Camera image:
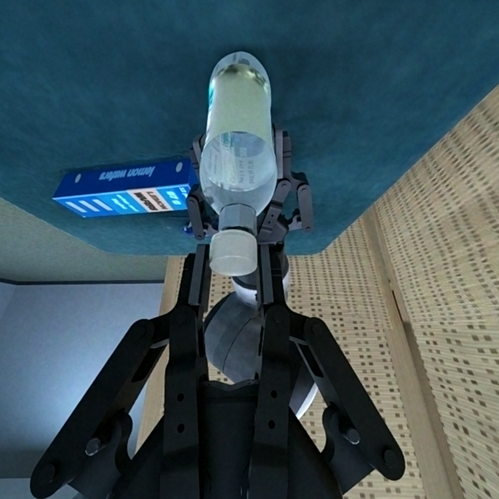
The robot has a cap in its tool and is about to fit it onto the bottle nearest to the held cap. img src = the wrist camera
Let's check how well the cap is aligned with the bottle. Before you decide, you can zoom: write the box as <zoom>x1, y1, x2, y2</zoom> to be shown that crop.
<zoom>180, 200, 280, 300</zoom>
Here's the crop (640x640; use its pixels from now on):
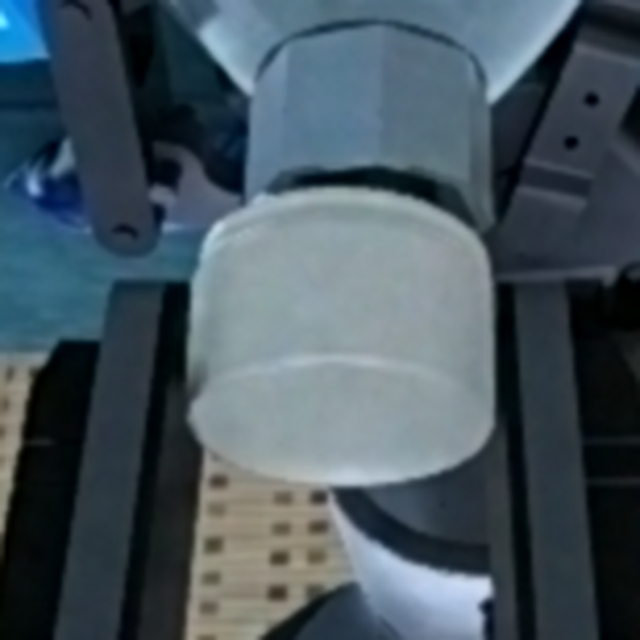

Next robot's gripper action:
Tilt the cap's rear end 6° further from the camera, pivoting on its leading end. Move the cap 2 mm to the right and 4 mm nearer to the camera. Then push it straight on.

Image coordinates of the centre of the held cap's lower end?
(346, 267)

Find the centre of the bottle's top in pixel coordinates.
(369, 219)

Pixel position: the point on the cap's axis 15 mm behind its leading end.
(341, 397)

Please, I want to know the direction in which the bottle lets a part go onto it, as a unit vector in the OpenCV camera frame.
[-0.01, -0.92, 0.39]

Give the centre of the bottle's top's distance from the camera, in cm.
12.4 cm

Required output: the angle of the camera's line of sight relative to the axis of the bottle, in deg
63°

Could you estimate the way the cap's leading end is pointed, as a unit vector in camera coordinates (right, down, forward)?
[-0.01, -0.87, 0.48]

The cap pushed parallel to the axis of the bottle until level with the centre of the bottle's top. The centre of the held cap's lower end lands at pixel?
(347, 235)
